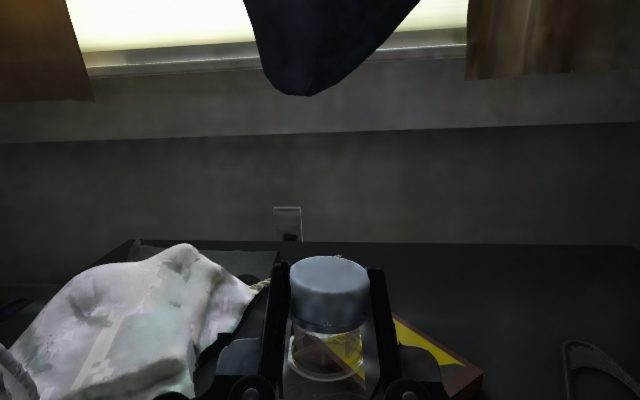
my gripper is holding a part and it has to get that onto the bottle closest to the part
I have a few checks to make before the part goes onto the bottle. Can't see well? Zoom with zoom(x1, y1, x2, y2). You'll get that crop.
zoom(250, 240, 400, 390)
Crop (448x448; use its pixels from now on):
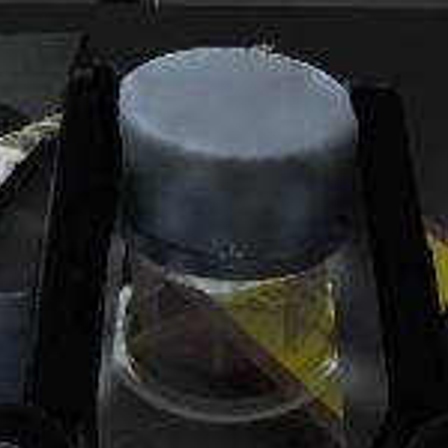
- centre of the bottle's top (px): x=226, y=228
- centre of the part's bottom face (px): x=228, y=205
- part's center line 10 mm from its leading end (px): x=234, y=129
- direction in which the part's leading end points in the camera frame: [-0.06, 0.96, 0.28]
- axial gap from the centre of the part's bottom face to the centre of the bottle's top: 2.1 mm
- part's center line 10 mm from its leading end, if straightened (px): x=225, y=130
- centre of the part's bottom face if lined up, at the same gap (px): x=225, y=213
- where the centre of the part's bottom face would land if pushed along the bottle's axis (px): x=229, y=221

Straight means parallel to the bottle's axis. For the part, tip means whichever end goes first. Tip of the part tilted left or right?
Left

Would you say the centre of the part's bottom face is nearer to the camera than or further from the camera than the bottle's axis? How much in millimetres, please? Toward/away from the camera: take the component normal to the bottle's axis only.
further, 1.5 mm

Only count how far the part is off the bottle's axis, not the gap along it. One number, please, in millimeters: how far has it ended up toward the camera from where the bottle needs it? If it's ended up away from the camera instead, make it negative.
-1.5 mm
